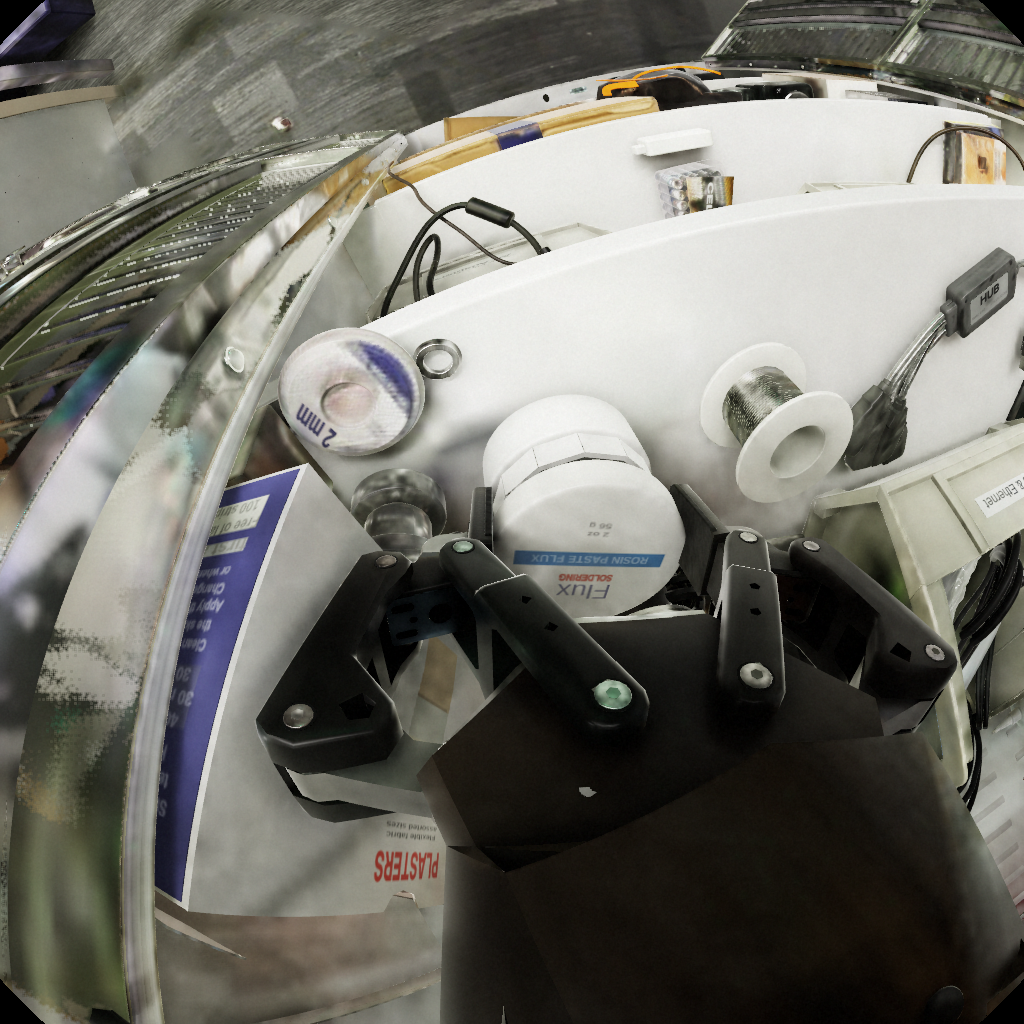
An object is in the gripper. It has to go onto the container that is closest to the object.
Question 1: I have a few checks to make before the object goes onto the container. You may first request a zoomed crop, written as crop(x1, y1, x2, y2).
crop(460, 380, 730, 650)
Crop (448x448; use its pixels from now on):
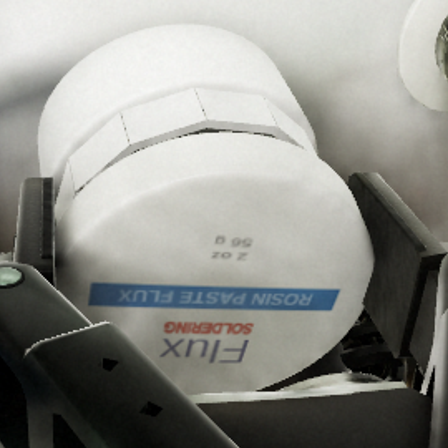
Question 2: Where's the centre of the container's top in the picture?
(196, 224)
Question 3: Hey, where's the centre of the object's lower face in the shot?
(206, 259)
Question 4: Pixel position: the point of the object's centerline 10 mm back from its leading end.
(214, 295)
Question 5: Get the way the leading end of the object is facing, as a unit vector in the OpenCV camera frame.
[-0.04, -0.65, 0.76]
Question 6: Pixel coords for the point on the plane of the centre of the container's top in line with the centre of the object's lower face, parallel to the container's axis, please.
(195, 224)
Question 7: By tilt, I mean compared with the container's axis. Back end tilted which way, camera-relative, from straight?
Toward the camera.
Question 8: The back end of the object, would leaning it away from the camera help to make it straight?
Yes
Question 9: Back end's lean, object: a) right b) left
b
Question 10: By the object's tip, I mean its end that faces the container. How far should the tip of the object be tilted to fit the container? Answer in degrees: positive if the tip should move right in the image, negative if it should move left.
-4.0°
